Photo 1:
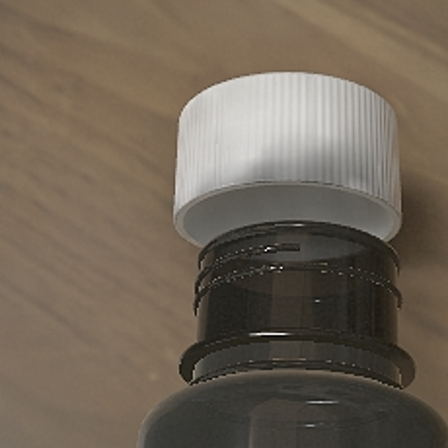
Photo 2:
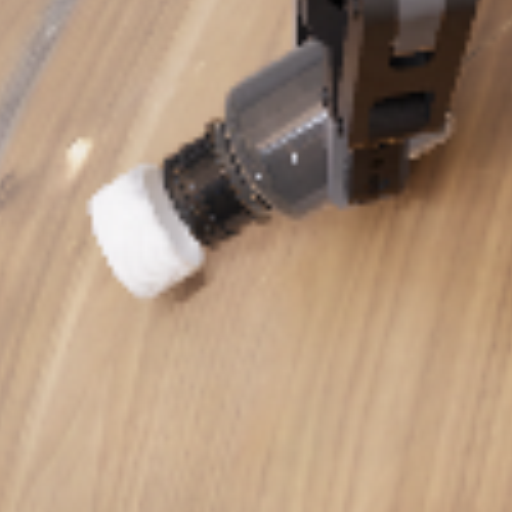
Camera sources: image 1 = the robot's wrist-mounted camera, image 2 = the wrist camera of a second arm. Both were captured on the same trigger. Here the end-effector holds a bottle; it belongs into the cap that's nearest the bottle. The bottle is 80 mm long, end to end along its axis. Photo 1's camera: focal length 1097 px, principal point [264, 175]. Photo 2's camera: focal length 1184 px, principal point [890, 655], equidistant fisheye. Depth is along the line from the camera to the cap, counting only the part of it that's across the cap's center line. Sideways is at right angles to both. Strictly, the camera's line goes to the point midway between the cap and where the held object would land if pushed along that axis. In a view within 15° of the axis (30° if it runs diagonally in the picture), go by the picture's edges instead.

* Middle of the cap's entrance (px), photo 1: [287, 225]
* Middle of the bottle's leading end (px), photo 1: [298, 261]
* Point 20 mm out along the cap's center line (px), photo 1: [287, 346]
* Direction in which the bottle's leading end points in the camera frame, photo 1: [0.03, -0.88, 0.47]
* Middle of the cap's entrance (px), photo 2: [172, 215]
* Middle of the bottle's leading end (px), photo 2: [189, 204]
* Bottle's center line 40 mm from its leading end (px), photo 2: [302, 132]
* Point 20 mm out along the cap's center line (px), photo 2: [229, 180]
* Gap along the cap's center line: 5.5 mm
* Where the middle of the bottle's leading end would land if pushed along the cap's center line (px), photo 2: [174, 213]
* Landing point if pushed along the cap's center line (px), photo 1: [298, 229]
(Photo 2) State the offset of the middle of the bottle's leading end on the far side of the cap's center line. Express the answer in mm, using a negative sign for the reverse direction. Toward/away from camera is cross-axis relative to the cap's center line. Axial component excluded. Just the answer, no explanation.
2.4
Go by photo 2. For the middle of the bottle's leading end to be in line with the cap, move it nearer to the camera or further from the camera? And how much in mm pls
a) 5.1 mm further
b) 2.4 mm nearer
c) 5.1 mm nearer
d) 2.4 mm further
b
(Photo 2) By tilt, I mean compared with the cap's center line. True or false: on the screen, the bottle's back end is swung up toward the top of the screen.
True
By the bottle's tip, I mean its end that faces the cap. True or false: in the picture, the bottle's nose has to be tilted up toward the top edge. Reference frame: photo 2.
True
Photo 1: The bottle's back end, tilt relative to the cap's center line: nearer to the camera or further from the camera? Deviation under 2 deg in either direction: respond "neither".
Nearer
